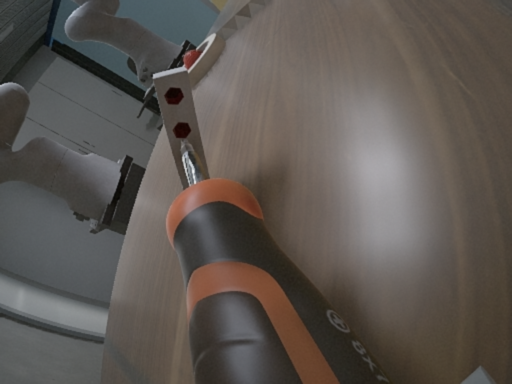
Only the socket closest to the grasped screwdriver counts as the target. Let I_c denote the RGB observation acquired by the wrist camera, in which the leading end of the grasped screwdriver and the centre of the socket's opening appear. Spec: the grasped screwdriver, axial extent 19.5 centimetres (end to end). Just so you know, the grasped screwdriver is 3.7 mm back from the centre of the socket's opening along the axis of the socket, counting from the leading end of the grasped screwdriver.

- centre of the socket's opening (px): (182,130)
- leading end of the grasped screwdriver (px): (184,140)
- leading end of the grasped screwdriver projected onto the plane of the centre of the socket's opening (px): (183,138)
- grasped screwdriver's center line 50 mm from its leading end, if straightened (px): (198,185)

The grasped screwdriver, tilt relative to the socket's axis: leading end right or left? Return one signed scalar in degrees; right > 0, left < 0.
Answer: -1

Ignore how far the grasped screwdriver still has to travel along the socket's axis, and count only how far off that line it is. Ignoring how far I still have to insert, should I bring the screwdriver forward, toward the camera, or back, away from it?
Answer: I should bring it forward.

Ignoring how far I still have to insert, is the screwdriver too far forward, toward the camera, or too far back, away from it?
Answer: It's too far back.

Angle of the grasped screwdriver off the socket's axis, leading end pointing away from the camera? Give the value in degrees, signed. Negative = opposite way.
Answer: 1
